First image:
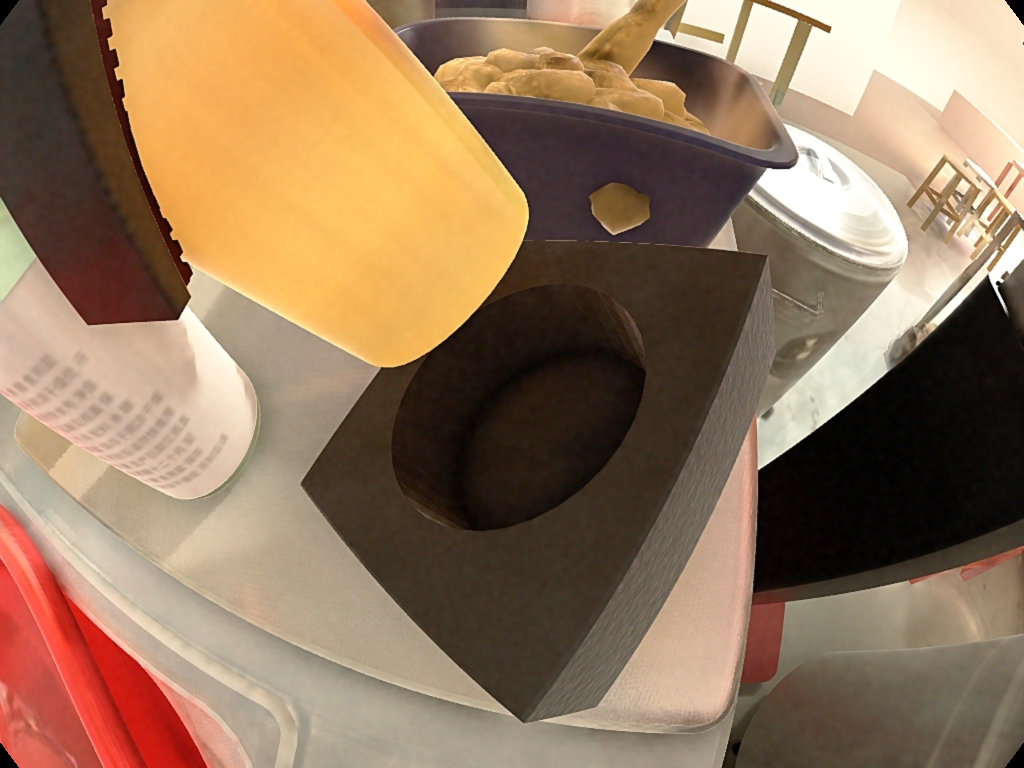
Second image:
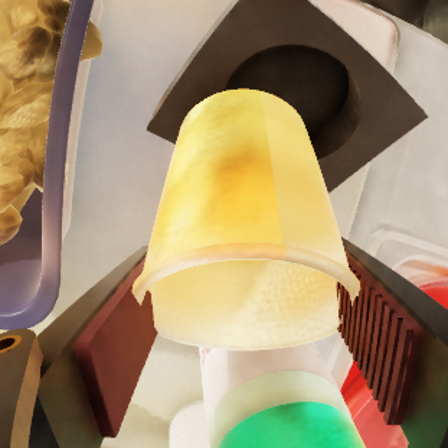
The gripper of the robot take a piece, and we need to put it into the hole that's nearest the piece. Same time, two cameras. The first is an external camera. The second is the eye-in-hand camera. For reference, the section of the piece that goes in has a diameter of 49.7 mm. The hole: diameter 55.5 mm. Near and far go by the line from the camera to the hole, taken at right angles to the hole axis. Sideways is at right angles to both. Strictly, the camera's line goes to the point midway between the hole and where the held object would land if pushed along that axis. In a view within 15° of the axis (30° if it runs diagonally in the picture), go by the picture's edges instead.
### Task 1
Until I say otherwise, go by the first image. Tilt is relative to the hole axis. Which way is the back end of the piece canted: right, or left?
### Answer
It's canted left.

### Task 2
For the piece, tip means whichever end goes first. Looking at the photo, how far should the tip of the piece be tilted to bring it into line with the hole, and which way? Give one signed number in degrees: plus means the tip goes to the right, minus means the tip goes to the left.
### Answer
-9°

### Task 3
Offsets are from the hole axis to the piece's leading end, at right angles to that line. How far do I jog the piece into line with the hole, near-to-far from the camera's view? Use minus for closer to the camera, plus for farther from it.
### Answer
-19 mm
